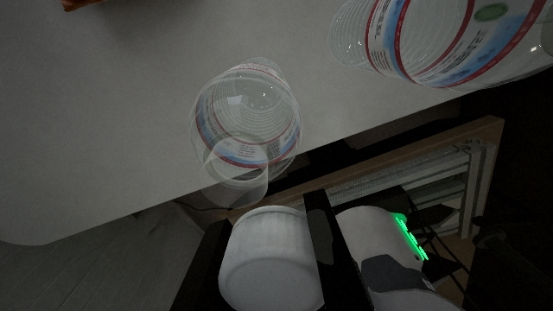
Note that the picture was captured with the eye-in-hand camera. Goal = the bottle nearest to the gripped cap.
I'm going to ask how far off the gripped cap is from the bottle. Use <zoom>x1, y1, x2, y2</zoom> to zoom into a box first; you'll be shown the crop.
<zoom>140, 41, 410, 311</zoom>
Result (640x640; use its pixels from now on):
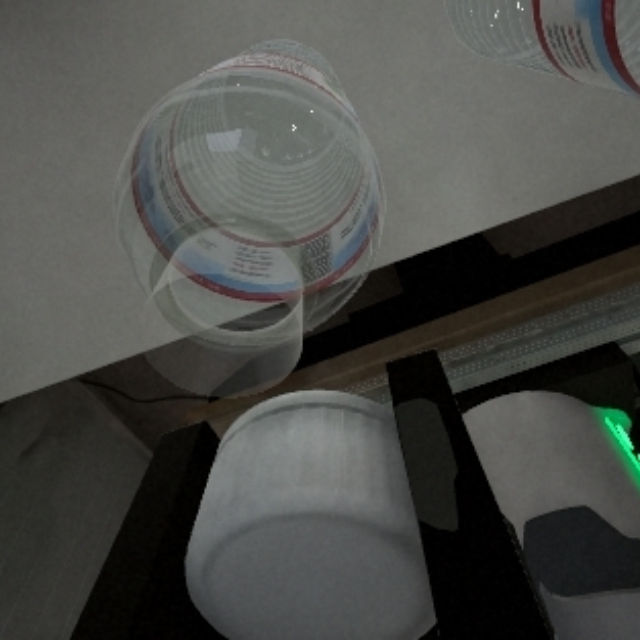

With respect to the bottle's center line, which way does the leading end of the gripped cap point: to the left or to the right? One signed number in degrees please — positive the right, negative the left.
4

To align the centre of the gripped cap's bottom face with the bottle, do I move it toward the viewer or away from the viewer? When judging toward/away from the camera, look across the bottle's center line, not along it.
Toward

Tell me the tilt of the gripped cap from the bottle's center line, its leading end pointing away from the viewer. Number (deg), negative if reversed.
9

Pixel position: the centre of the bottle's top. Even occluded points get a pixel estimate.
(234,291)

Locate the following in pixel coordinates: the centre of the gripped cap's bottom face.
(321,477)

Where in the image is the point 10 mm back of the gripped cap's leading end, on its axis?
(319,551)

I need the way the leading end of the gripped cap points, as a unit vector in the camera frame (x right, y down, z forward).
[0.02, -0.38, 0.93]

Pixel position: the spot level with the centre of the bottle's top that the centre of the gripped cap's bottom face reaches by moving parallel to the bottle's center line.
(316,333)

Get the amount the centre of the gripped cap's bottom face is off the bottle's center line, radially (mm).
17.7 mm
